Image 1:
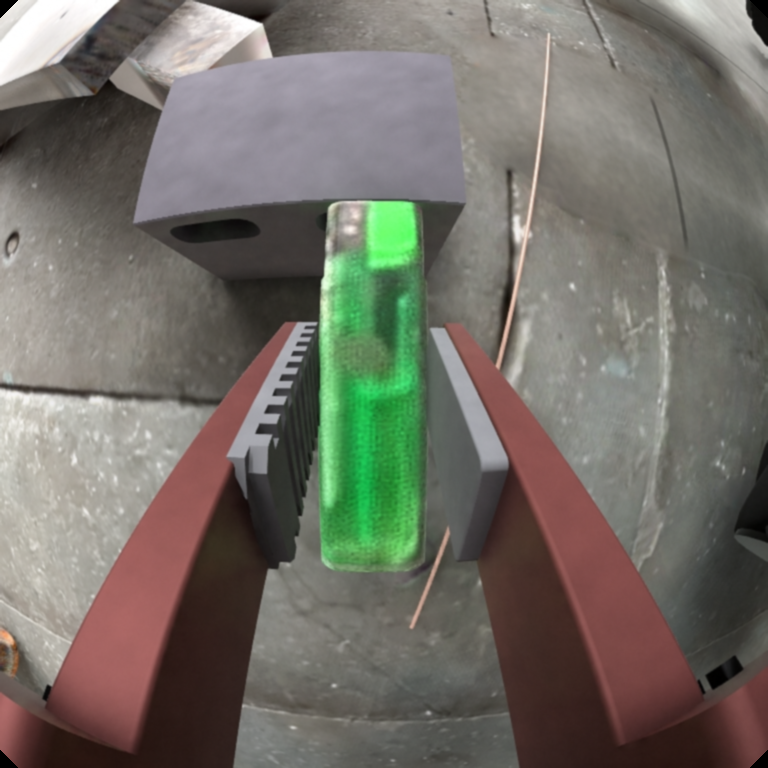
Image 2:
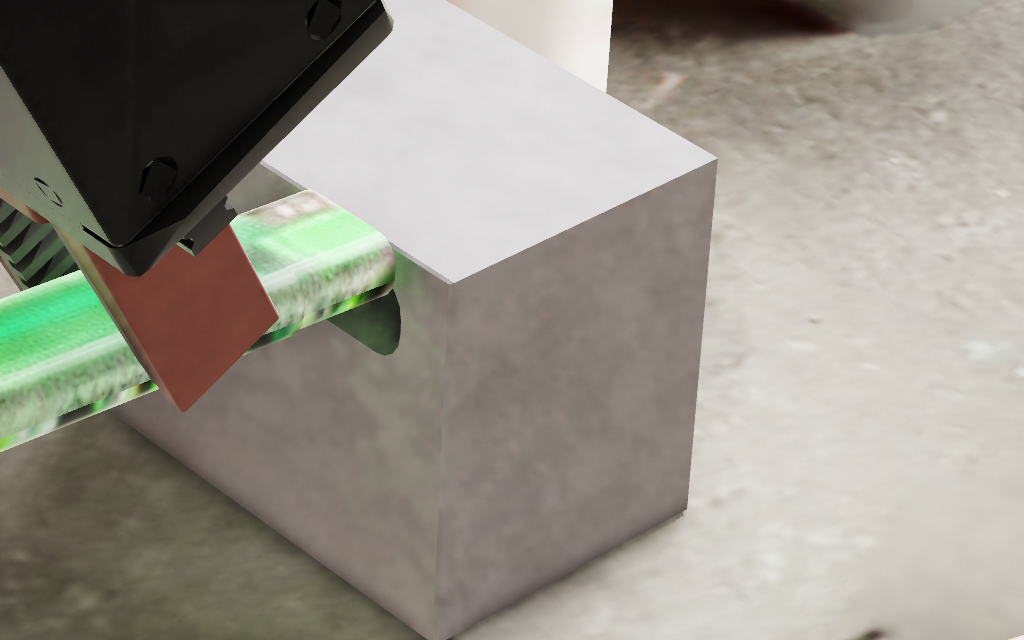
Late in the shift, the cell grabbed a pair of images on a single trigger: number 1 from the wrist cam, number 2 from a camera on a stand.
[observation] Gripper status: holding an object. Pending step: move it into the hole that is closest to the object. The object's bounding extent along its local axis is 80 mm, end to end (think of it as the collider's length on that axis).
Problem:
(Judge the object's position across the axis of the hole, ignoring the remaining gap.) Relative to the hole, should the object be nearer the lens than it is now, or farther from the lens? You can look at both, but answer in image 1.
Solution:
Farther
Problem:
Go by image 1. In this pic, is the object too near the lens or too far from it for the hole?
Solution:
Too near
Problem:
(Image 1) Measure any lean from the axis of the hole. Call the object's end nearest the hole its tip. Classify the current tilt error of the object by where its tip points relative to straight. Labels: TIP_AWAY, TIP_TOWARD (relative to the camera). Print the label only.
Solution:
TIP_AWAY
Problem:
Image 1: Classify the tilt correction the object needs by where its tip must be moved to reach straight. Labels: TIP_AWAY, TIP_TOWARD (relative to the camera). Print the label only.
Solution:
TIP_TOWARD
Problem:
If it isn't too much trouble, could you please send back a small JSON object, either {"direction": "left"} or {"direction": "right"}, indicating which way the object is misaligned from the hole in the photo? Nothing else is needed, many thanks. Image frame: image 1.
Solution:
{"direction": "right"}
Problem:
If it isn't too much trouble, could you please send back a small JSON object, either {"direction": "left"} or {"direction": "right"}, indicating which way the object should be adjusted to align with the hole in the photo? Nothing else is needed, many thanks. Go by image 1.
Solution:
{"direction": "left"}
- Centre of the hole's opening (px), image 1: (366, 222)
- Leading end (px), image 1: (374, 212)
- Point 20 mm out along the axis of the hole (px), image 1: (365, 296)
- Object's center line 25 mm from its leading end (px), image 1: (373, 314)
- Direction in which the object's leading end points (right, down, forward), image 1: [0.00, -1.00, 0.04]
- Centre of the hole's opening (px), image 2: (341, 288)
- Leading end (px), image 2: (345, 242)
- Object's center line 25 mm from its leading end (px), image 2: (212, 293)
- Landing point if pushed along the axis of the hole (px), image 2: (352, 238)
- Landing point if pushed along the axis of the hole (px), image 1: (374, 206)
